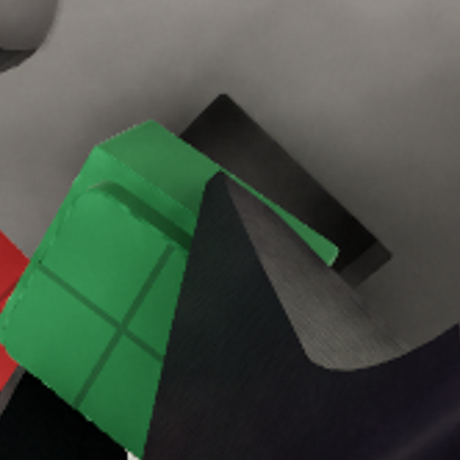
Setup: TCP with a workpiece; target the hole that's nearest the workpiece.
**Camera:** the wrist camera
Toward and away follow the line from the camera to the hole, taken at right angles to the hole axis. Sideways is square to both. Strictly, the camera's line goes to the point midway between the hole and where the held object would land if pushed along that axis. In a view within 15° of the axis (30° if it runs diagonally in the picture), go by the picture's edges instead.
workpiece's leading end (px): [187, 270]
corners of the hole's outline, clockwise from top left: [223, 90], [394, 256], [243, 379], [89, 226]
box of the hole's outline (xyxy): [89, 90, 394, 379]
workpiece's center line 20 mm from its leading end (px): [134, 317]
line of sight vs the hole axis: 31.4°
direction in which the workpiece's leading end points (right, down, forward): [0.41, -0.09, 0.91]
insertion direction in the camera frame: [0.40, -0.27, 0.88]
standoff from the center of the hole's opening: 14.2 mm
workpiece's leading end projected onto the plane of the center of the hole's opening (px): [217, 227]
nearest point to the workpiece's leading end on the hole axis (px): [204, 284]
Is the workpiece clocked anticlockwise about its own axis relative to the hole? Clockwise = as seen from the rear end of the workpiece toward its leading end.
yes
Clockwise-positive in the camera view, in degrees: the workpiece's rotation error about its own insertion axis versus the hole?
-13.7°
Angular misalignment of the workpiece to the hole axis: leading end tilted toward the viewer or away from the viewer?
away
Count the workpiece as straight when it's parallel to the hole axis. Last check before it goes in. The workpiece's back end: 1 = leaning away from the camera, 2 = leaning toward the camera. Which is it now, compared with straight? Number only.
2
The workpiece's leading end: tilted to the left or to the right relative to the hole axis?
right
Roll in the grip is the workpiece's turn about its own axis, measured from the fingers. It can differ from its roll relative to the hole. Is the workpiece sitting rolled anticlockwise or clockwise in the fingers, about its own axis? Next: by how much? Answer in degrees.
anticlockwise, 15.7°
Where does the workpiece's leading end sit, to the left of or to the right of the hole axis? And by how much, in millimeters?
left, 3.0 mm
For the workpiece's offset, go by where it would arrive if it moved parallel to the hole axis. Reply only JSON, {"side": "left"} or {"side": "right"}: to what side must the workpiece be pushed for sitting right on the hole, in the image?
{"side": "right"}
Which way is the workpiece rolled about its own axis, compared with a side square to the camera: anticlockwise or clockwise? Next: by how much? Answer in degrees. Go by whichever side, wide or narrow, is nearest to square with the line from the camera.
anticlockwise, 15.0°
